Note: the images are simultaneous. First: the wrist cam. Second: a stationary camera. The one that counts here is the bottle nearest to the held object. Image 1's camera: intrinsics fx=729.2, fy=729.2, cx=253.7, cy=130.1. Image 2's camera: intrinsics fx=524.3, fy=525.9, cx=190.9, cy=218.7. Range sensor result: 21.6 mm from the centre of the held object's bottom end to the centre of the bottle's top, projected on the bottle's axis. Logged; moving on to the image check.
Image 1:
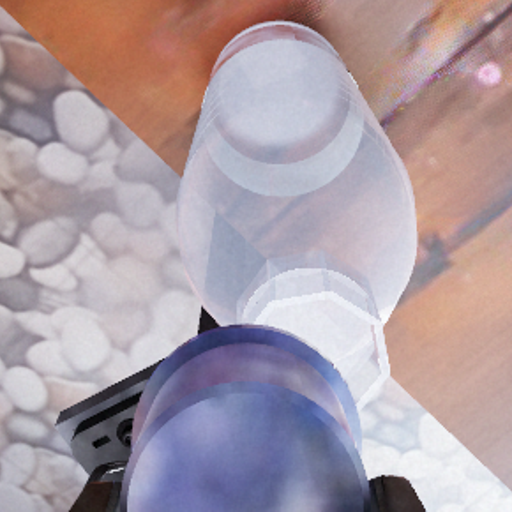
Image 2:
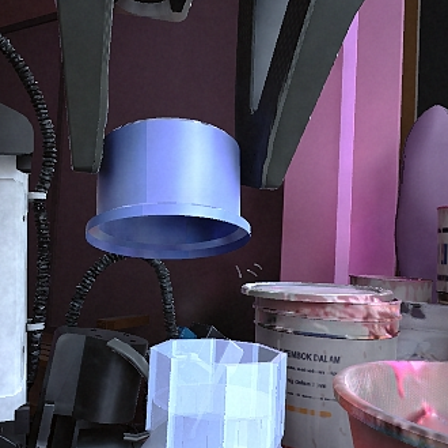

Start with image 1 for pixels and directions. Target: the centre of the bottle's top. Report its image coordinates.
[313, 360]

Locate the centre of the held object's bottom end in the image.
[246, 436]

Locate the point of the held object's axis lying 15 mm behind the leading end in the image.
[245, 488]

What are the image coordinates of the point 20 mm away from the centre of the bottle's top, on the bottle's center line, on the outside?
[323, 438]

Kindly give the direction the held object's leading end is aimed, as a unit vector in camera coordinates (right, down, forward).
[0.00, -0.02, 1.00]

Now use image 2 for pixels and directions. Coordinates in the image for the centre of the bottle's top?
[219, 350]

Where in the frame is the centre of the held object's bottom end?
[168, 240]

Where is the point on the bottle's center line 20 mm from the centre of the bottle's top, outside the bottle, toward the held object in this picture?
[224, 251]

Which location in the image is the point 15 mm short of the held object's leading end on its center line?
[169, 171]

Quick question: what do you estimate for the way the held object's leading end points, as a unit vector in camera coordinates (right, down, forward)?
[0.01, 0.95, -0.30]

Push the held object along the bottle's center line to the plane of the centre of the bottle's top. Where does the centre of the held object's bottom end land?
[162, 348]

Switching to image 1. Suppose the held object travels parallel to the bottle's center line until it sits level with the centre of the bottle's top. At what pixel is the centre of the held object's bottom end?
[248, 351]

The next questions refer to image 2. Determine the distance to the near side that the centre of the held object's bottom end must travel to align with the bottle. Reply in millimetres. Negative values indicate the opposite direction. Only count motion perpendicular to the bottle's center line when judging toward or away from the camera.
-1.2

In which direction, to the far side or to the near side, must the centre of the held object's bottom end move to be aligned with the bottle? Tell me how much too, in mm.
1.2 mm to the far side

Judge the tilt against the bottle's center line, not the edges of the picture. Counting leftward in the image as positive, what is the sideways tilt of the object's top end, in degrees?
3°

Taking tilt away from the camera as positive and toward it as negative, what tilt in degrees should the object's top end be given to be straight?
-15°

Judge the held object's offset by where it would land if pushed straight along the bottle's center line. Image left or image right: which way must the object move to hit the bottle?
Image right

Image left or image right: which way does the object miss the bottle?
Image left
